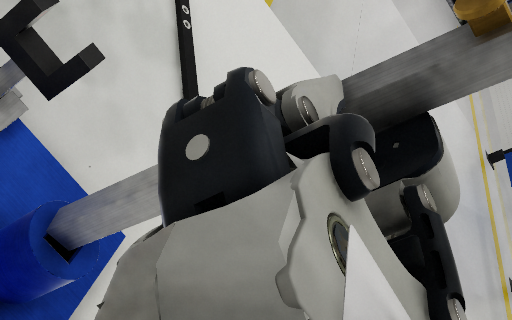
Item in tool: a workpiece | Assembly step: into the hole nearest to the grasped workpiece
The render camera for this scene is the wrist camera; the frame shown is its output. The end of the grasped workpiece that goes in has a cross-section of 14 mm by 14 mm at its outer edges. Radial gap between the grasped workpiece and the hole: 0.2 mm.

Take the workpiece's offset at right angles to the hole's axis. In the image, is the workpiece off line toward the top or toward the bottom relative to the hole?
Toward the top
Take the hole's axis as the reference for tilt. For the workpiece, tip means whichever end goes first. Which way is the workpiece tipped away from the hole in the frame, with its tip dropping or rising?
rising
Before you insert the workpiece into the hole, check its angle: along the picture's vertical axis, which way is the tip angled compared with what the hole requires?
Up
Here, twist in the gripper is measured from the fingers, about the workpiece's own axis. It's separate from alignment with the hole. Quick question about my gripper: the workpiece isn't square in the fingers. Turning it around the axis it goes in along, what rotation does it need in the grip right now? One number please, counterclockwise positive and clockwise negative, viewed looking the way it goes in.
-6.2°
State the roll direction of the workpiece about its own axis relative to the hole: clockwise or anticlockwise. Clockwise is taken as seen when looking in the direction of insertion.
anticlockwise
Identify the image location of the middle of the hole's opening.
[66, 239]
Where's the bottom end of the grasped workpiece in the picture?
[64, 229]
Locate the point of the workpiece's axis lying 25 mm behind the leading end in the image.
[102, 213]
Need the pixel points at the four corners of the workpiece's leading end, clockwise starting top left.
[59, 207], [82, 227], [68, 251], [44, 231]
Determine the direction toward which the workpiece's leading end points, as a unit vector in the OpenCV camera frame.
[-0.80, 0.33, 0.51]
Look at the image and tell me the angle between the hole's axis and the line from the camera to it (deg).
40.5
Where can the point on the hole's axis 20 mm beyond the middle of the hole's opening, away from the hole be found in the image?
[95, 223]
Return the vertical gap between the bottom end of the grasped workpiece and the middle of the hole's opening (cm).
0.12
